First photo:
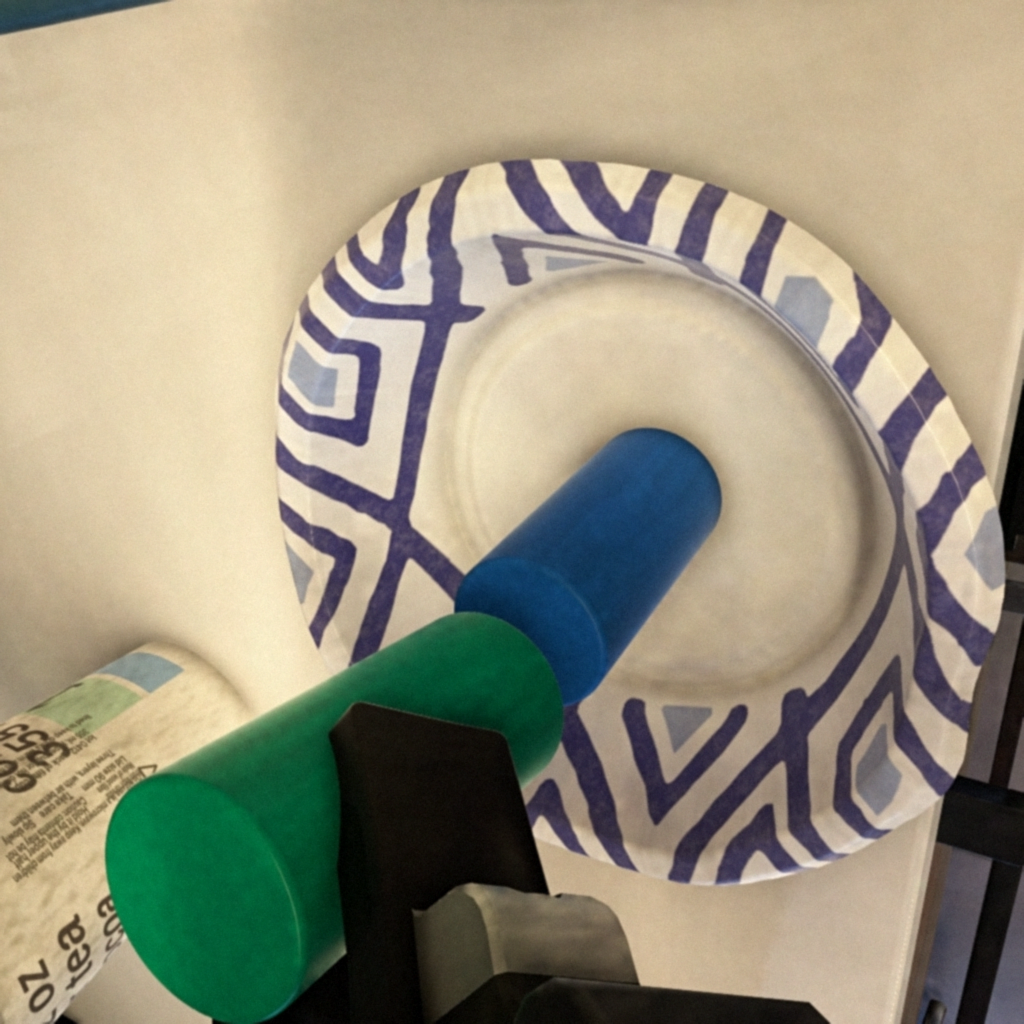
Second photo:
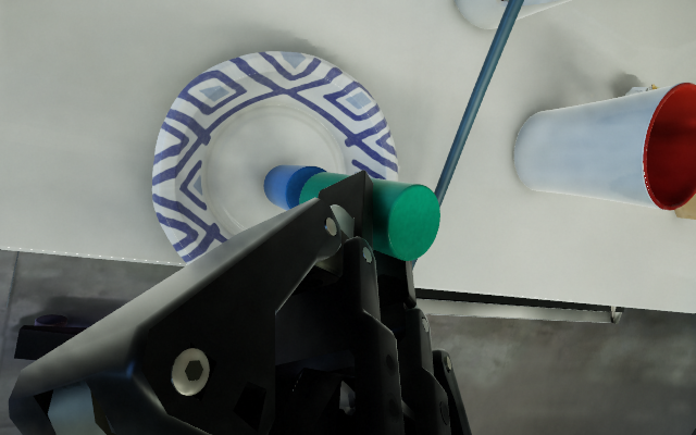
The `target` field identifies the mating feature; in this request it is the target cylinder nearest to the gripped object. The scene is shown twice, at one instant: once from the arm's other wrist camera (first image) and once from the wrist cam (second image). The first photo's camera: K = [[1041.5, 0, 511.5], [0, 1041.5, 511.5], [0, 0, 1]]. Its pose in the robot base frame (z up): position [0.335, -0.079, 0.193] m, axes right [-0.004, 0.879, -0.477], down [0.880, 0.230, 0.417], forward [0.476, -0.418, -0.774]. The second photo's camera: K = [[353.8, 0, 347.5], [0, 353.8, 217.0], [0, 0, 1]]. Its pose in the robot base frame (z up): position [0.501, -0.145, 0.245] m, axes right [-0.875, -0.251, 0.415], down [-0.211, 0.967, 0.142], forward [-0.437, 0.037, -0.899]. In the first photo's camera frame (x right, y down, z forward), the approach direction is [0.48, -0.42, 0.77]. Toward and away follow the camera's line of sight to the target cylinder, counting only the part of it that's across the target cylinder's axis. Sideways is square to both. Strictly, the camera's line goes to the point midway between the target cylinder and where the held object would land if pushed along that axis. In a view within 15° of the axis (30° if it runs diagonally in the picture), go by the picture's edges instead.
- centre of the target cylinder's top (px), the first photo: (525, 636)
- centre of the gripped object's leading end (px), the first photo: (483, 698)
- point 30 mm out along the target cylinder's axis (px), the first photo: (429, 741)
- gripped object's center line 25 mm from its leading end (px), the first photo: (390, 764)
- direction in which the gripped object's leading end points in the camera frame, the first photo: [0.47, -0.20, 0.86]
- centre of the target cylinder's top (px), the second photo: (312, 193)
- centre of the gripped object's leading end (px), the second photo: (323, 200)
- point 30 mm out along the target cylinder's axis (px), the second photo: (333, 198)
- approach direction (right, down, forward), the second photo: [-0.41, -0.14, 0.90]
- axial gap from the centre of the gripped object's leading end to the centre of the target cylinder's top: 18 mm
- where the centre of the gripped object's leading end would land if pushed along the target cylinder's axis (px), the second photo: (311, 197)
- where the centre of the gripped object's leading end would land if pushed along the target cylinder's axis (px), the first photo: (536, 639)

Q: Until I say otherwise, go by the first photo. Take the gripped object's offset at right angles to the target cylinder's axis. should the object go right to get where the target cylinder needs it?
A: no

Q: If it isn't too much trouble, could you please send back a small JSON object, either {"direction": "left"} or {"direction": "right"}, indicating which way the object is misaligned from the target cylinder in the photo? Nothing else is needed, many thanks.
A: {"direction": "right"}

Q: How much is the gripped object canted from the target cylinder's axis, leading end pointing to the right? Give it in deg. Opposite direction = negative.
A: 8

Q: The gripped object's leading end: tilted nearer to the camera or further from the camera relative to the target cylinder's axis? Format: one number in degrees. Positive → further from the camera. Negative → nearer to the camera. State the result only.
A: 11

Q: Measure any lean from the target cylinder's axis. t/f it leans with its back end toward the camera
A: true

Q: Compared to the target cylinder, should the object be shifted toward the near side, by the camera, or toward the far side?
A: Toward the far side, 1 mm.

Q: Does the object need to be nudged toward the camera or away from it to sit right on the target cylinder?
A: Away from it
